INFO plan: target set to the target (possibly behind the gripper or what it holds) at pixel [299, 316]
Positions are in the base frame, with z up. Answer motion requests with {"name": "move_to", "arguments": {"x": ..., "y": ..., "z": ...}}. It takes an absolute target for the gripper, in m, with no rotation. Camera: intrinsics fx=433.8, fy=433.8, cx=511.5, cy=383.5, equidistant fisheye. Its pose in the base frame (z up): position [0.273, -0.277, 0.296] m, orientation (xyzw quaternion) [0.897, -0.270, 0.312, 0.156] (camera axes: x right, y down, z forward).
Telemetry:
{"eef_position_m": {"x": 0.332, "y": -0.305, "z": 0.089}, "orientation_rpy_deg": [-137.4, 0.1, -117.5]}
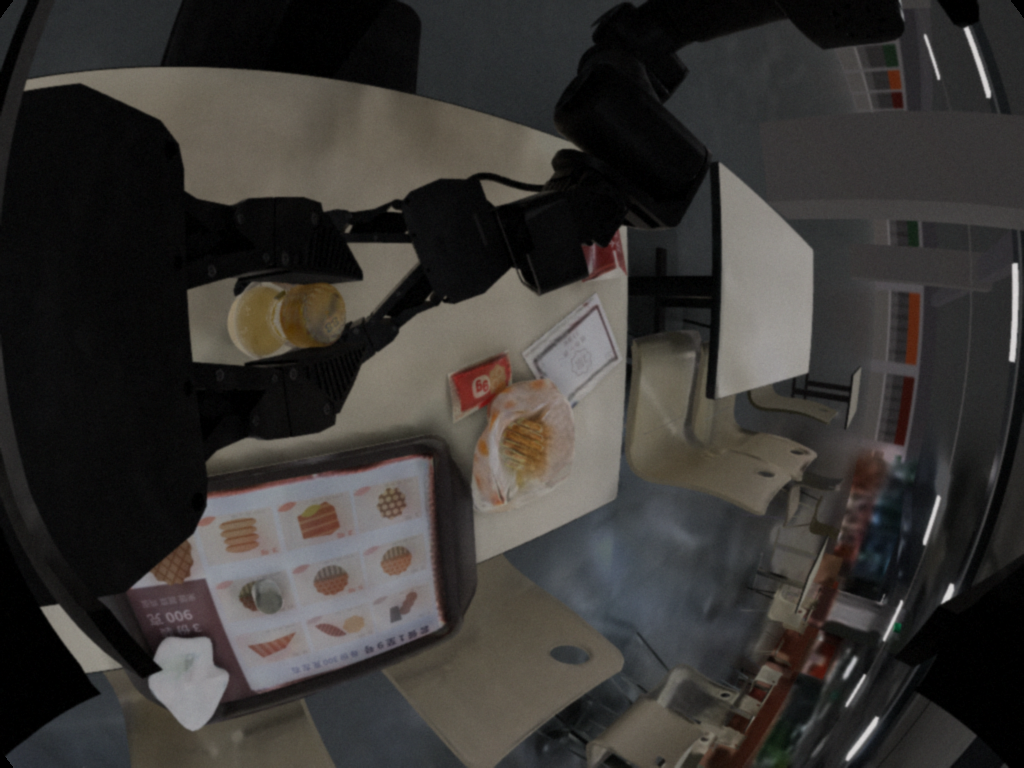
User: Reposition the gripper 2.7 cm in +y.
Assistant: {"name": "move_to", "arguments": {"x": 0.332, "y": -0.278, "z": 0.089}}
